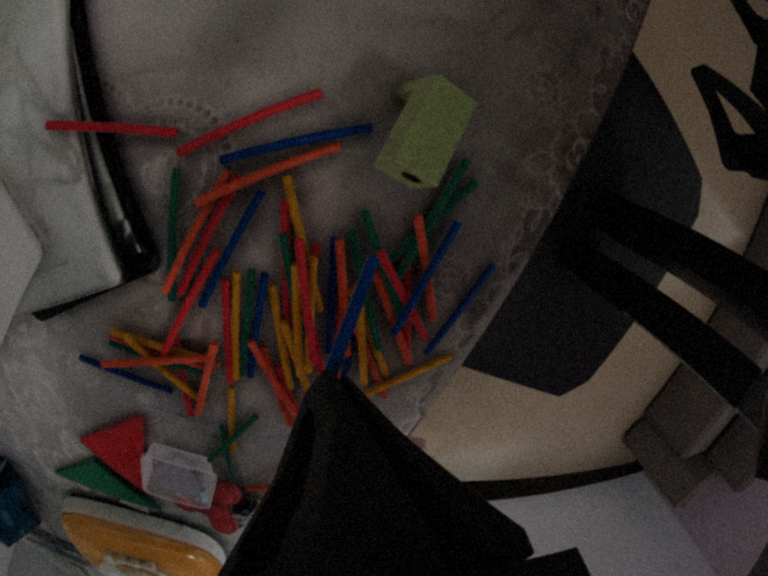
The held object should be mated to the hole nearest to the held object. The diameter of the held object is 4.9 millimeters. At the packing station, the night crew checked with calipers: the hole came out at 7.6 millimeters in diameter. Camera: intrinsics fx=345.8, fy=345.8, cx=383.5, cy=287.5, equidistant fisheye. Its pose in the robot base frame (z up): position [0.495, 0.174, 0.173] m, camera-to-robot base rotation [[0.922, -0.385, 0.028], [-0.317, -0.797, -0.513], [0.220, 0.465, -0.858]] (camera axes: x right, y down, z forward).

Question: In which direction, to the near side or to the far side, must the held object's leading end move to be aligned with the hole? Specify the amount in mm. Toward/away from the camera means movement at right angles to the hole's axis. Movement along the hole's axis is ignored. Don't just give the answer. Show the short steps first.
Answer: Leading end at [374, 257], hole at [410, 177]
Gap along the axis ≈ 31.5 mm
Pushed straight in, it lands at [408, 183]
Its miss has a component of 6.3 px to the far side
Scale that way ≈ 0.67 px/mm
Offset = 6.3 / 0.67 = 9.4 mm
Answer: Near side, 9.4 mm
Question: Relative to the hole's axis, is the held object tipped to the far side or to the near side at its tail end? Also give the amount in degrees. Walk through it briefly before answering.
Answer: If it were straight, the held object would be seen about 89° from end-on
It's seen about 68° from end-on
Its tail end leans 89 - 68 = 21° to the near side, so its leading end points to the far side
Answer: Near side, 21 deg
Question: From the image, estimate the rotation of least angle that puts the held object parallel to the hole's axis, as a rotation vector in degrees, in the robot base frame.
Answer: [15, -16, 4]
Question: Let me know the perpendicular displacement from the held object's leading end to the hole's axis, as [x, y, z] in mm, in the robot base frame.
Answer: [-0.4, 4.3, 8.4]
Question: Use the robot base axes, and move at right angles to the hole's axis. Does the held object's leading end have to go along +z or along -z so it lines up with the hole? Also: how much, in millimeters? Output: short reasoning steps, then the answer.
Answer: Move right ≈ -0.3 mm, along [0.67, -0.66, 0.34]
Move to the far side ≈ -9.5 mm, along [0.03, -0.44, -0.90]
z: -0.3 × 0.34 + -9.5 × -0.9 = 8.4 mm
Answer: +z, 8.4 mm
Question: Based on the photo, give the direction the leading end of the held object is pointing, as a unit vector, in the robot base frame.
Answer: [0.65, 0.45, -0.61]
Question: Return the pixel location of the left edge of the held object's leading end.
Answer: [368, 254]
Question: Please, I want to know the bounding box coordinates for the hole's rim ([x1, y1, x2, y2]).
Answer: [401, 172, 420, 182]
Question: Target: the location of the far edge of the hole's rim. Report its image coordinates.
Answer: [409, 180]
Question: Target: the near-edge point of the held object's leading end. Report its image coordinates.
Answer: [375, 254]
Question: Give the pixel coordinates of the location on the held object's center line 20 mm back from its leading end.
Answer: [355, 305]
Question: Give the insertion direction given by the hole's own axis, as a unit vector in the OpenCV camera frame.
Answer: [0.42, -0.90, -0.06]
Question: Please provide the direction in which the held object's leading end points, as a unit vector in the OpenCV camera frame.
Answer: [0.32, -0.89, 0.31]
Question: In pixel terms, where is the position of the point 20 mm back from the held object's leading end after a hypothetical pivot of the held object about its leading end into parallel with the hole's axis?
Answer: [352, 304]
